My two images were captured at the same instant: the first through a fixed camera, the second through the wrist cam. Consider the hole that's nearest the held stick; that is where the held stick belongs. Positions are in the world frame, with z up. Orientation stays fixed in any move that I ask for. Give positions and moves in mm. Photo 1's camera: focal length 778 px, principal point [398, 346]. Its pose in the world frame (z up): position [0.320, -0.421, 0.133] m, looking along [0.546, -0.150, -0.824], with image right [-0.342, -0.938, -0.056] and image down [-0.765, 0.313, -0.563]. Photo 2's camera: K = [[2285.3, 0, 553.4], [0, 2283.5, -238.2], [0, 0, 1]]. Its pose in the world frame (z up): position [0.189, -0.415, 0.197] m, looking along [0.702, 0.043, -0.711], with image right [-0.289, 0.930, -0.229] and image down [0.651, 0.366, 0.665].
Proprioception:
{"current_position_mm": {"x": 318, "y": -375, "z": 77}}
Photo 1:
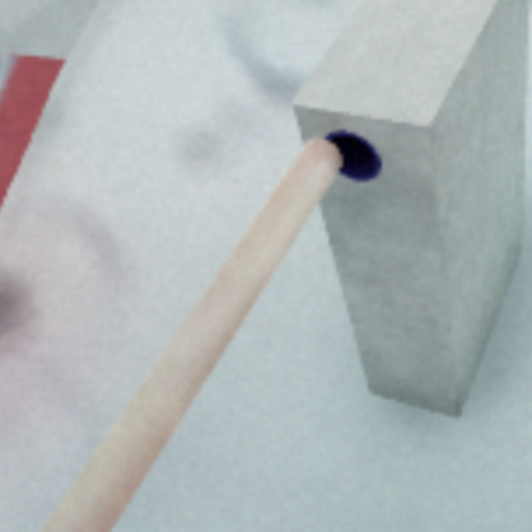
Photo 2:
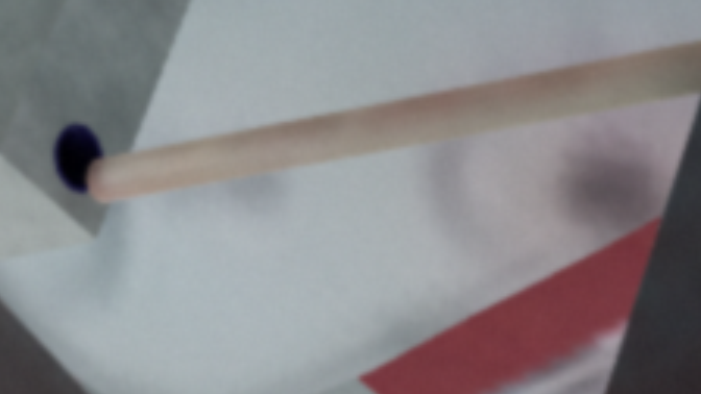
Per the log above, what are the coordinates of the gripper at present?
{"x": 318, "y": -375, "z": 77}

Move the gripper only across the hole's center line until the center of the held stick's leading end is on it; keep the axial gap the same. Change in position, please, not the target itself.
{"x": -1, "y": -1, "z": -2}
